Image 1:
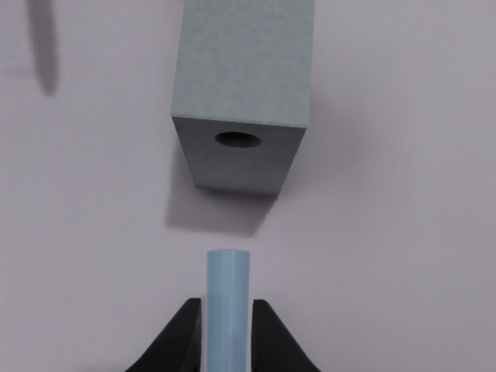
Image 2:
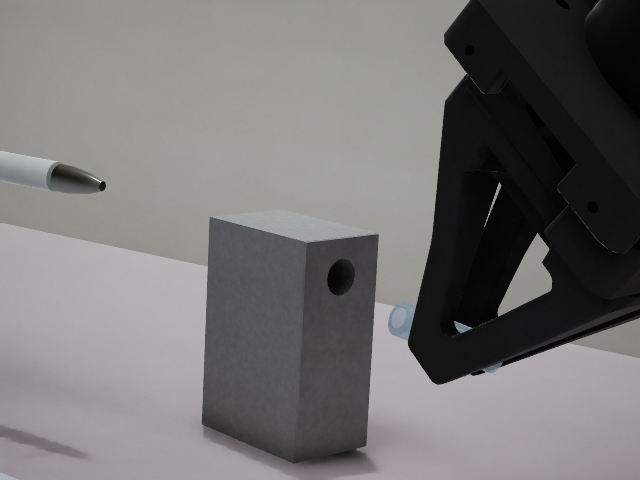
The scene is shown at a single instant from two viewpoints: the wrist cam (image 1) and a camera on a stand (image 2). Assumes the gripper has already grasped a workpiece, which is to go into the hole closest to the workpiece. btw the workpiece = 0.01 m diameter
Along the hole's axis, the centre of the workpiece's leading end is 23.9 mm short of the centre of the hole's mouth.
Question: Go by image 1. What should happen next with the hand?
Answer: Swing the workpiece's tail end 4 deg left and 6 deg towards the camera, pivoting on its leading end. Move the workpiece 7 mm towards the camera. Then slide it straight in.
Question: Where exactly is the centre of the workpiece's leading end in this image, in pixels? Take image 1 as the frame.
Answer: (228, 248)
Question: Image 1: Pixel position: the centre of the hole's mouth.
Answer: (238, 140)
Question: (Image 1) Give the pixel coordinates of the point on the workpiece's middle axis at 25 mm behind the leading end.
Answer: (226, 362)
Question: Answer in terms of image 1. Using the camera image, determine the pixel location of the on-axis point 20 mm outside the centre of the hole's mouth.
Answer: (230, 227)
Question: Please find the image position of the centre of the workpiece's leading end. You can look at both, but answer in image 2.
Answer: (398, 318)
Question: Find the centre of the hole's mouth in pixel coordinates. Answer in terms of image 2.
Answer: (341, 277)
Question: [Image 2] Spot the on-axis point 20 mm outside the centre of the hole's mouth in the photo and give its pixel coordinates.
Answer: (390, 291)
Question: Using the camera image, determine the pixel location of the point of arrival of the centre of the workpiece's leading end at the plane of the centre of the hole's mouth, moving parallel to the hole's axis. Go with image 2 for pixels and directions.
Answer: (339, 300)
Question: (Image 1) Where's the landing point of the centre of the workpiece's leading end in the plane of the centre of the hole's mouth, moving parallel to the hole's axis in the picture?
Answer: (237, 149)
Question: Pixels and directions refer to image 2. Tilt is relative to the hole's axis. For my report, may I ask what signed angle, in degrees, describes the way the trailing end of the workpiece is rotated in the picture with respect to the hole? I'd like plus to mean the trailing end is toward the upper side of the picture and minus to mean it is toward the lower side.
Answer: -4°
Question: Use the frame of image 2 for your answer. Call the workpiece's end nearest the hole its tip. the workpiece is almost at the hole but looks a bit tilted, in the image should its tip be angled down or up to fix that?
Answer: its tip should be angled down.
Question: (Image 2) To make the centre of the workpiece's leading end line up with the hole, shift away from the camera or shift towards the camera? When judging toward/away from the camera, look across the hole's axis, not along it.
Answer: towards
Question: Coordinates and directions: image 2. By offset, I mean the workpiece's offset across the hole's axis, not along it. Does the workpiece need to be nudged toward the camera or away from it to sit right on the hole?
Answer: Toward it
